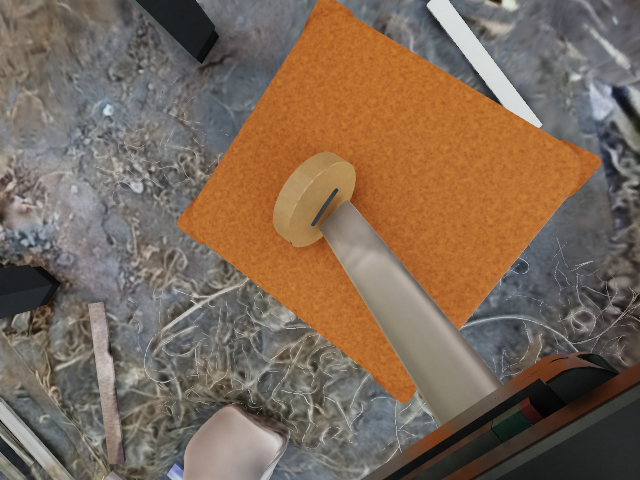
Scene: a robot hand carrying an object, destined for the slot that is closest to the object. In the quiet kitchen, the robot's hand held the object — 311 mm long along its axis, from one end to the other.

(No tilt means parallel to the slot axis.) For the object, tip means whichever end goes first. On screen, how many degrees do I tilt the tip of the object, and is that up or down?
12°, down
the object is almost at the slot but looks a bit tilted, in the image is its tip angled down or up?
its tip is angled up.
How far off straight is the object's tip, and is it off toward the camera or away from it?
26°, away from the camera
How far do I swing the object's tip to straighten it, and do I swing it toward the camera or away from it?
26°, toward the camera
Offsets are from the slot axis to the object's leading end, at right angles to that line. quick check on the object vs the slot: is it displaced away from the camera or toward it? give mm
away from the camera, 11.3 mm
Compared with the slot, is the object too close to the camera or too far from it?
Too far
